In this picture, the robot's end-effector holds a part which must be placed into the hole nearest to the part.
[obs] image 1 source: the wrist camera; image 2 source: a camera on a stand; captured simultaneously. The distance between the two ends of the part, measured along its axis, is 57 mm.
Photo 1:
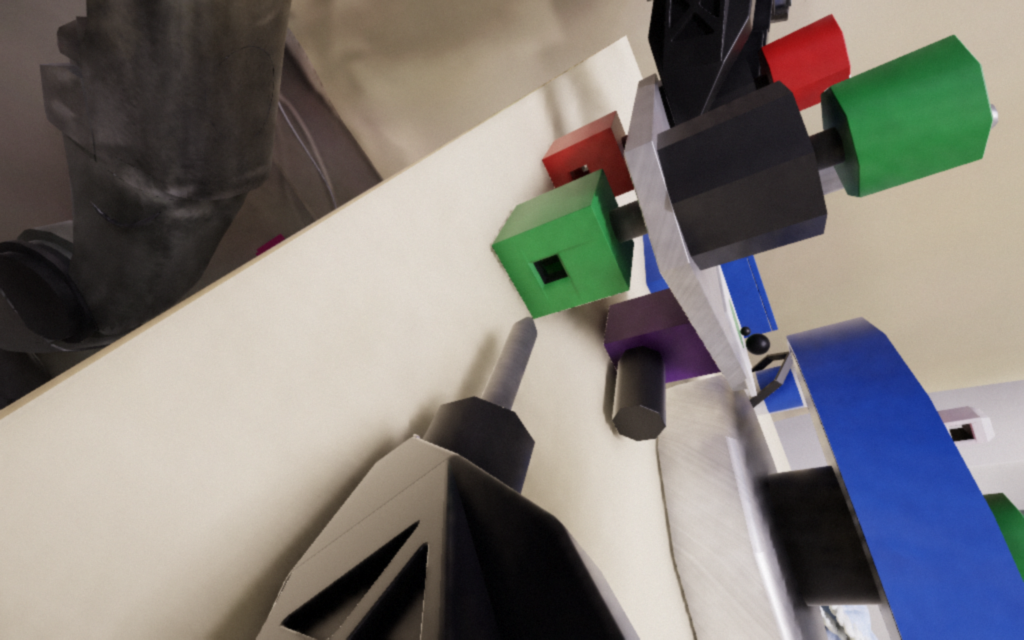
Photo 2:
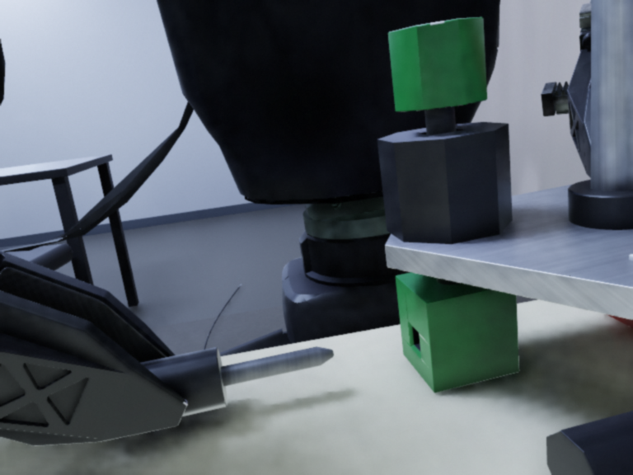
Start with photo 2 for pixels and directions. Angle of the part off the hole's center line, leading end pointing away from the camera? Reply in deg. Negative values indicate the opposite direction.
0
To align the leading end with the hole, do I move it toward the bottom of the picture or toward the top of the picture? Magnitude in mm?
Down, 1.4 mm
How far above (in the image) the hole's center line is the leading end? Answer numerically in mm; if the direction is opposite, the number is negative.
1.4
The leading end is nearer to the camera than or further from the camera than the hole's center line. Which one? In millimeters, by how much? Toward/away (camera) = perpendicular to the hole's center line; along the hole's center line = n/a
Further, 0.7 mm
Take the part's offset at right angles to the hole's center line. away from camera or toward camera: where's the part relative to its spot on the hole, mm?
away from camera, 0.7 mm
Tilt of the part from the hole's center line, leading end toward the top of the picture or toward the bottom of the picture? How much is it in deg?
Down, 1°
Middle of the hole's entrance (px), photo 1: (549, 270)
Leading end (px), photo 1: (528, 320)
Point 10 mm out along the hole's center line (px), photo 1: (541, 293)
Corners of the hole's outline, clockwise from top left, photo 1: (531, 264), (556, 255), (568, 277), (544, 286)
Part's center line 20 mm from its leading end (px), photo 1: (501, 390)
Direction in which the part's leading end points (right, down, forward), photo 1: [0.25, -0.55, 0.80]
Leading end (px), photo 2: (333, 352)
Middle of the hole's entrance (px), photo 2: (415, 339)
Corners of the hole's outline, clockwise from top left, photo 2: (410, 324), (418, 333), (420, 355), (412, 345)
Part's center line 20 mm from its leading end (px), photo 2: (258, 368)
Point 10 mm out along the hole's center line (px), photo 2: (379, 347)
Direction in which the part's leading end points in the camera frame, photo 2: [0.97, -0.17, 0.14]
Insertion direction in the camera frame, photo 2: [0.97, -0.18, 0.15]
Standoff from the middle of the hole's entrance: 22.4 mm
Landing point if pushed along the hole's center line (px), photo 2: (413, 335)
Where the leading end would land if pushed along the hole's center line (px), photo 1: (550, 265)
